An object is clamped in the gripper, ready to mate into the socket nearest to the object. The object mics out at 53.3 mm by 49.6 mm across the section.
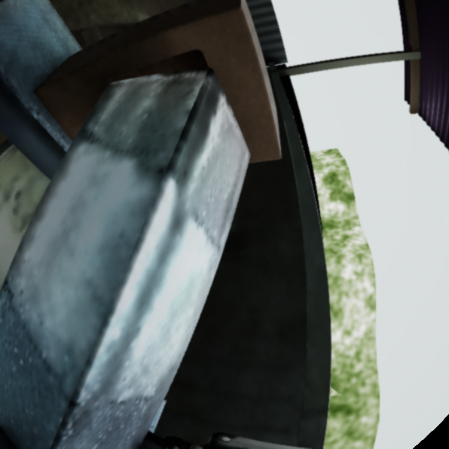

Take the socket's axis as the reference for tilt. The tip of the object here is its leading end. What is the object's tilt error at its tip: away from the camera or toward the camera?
The tip is off by 15.6° toward the camera.

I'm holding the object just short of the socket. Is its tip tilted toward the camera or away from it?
Toward the camera.

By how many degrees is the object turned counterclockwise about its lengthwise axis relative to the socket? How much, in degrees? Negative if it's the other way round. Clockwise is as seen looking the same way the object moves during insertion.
-0.7

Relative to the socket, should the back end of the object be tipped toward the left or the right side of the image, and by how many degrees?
Toward the right side, 4.3 degrees

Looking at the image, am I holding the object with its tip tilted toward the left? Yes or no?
No

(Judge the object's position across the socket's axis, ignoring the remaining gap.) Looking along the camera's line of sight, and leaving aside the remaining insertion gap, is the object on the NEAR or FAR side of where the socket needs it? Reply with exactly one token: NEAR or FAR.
NEAR

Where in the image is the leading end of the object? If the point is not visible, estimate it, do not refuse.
[182, 120]

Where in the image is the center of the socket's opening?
[173, 109]

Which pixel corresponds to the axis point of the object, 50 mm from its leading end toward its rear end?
[135, 228]

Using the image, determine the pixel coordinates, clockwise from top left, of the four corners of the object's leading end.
[107, 83], [212, 66], [251, 157], [164, 151]

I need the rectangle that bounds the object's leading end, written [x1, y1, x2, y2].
[107, 66, 251, 157]

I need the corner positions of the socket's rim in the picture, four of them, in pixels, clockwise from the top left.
[106, 79], [200, 47], [236, 140], [154, 153]

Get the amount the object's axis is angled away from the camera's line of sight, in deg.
56.7°

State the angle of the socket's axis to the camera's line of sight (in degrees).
39.6°

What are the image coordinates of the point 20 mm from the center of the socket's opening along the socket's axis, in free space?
[163, 136]

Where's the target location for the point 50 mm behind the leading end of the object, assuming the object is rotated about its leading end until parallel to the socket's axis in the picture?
[150, 222]

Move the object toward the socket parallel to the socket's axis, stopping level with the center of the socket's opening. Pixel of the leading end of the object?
[188, 100]

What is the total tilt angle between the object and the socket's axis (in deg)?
16.2°
